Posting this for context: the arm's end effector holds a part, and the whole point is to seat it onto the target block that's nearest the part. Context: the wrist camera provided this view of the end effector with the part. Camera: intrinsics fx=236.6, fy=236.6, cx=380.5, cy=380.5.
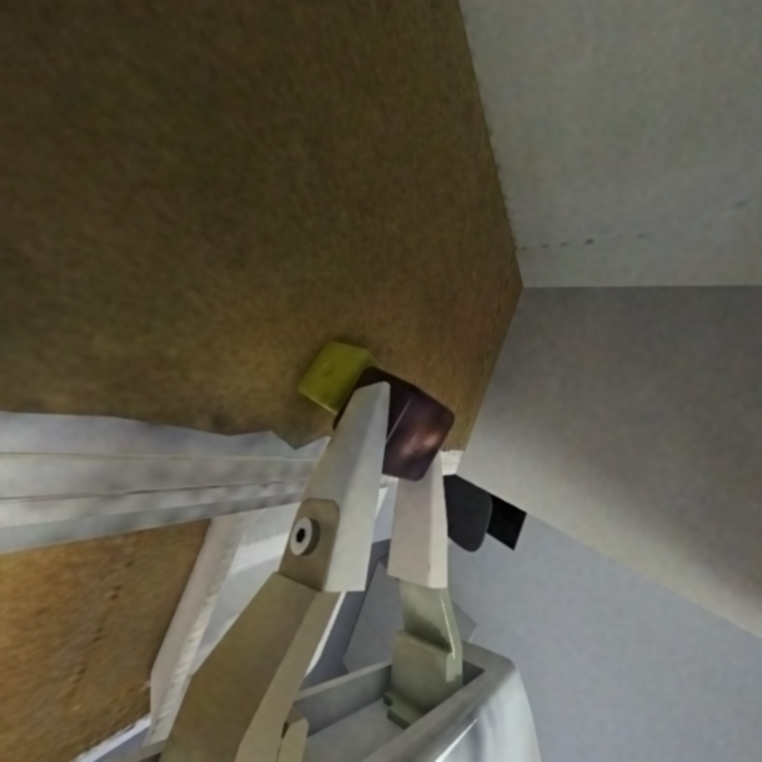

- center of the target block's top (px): (368, 393)
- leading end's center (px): (371, 406)
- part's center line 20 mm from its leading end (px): (395, 424)
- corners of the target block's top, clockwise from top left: (367, 349), (397, 381), (369, 431), (331, 407)
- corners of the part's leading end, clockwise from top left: (365, 362), (408, 390), (377, 444), (327, 426)
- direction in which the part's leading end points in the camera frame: [-0.56, -0.30, 0.77]
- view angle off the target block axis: 47.4 deg
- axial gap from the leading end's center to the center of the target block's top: 7.3 mm
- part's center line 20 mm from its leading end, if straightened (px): (402, 420)
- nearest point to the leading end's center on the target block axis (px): (378, 396)
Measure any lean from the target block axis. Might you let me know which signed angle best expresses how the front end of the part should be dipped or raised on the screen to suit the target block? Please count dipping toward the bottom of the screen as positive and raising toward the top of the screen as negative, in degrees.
+7.5°
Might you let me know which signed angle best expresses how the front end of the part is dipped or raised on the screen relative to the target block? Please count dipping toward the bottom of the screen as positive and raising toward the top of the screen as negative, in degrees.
-7.5°
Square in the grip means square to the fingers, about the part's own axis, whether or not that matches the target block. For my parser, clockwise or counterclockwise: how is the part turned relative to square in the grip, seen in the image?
counterclockwise
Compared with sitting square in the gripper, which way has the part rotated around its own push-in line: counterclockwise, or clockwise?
It has rotated counterclockwise, by 7.8 degrees.
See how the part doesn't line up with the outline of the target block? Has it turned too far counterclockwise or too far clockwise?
counterclockwise
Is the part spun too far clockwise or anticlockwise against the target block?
anticlockwise
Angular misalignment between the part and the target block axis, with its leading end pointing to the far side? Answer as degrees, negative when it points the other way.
+9.3
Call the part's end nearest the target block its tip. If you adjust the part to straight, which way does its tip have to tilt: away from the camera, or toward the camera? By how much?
Toward the camera, 9.3 degrees
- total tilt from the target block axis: 11.9 deg
